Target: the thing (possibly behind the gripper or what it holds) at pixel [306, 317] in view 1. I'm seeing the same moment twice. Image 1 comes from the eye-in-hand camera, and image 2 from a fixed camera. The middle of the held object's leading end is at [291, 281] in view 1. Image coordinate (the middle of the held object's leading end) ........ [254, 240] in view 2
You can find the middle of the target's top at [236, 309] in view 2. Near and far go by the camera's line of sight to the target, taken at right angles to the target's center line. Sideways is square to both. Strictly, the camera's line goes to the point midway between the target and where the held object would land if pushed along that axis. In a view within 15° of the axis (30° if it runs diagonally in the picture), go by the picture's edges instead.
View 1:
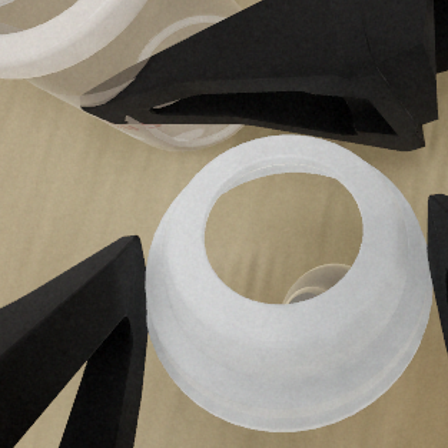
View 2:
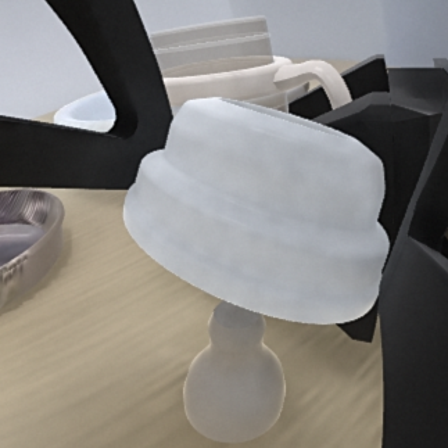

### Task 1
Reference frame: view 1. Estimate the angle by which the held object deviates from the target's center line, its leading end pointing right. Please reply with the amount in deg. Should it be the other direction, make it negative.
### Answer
-12
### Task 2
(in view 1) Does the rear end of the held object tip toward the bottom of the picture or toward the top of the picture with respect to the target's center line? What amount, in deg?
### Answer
17° up
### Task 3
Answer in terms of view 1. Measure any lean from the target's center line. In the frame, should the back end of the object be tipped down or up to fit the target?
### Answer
down
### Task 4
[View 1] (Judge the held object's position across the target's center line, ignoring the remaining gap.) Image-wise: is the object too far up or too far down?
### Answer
Too far up
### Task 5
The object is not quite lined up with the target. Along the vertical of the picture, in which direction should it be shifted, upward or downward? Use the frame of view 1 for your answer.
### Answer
Downward
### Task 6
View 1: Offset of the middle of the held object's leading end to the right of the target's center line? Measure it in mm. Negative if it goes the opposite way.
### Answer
0.4
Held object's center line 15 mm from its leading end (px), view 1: [287, 248]
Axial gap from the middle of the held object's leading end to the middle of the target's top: 12.8 mm
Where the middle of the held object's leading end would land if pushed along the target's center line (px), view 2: [254, 294]
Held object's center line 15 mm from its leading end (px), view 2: [276, 164]
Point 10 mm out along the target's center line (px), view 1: [292, 316]
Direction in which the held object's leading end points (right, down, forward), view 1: [-0.04, 0.57, 0.82]
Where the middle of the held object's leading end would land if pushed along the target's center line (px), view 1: [309, 285]
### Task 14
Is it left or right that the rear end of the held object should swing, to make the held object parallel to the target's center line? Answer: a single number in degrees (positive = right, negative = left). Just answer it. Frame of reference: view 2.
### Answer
-20
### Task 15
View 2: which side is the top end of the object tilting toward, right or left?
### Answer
right
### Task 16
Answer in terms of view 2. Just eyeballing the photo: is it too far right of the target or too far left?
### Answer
It's too far right.
